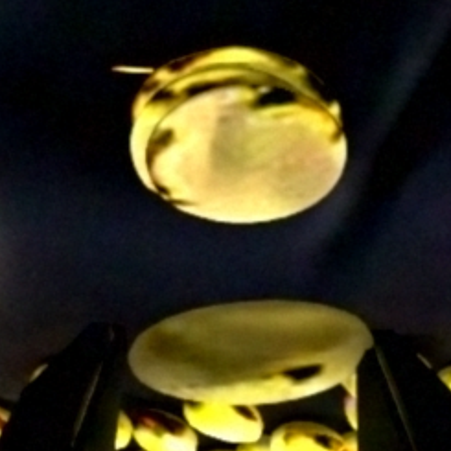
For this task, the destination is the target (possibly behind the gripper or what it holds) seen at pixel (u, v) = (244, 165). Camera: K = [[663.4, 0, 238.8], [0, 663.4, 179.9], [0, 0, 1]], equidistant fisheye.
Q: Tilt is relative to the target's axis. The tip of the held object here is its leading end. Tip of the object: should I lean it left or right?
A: Right.
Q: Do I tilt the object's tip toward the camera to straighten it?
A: No.
